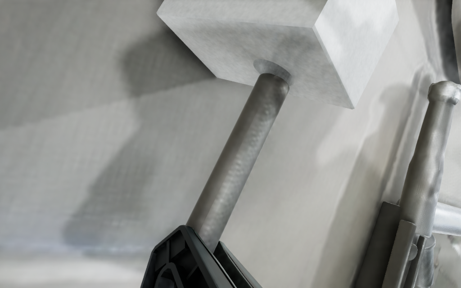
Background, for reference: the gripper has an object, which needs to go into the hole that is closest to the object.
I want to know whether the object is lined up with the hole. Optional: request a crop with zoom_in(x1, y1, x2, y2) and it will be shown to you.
zoom_in(200, 30, 380, 210)
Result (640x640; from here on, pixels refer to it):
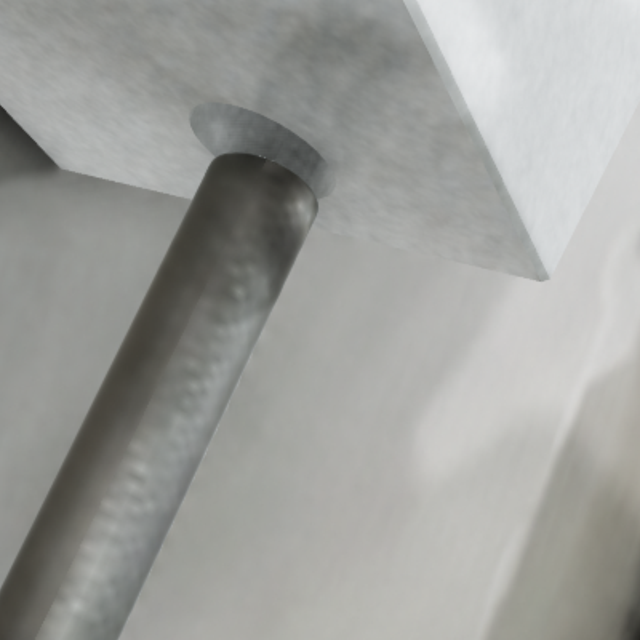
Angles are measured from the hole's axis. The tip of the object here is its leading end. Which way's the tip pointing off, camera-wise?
Away from the camera.
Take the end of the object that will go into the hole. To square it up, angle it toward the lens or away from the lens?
Toward the lens
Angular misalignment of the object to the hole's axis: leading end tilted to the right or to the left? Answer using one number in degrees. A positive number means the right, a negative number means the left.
-3
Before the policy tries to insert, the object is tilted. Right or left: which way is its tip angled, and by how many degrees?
Left, 3 degrees
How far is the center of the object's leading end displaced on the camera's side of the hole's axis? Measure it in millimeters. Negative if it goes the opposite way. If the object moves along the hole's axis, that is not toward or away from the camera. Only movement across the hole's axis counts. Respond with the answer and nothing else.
2
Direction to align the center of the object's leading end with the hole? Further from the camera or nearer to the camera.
further
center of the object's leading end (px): (266, 182)
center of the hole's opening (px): (261, 152)
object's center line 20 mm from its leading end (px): (175, 371)
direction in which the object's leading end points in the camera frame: [0.43, -0.88, 0.22]
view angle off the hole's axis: 68°
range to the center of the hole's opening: 12.0 cm
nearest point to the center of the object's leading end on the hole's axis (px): (246, 180)
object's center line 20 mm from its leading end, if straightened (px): (163, 369)
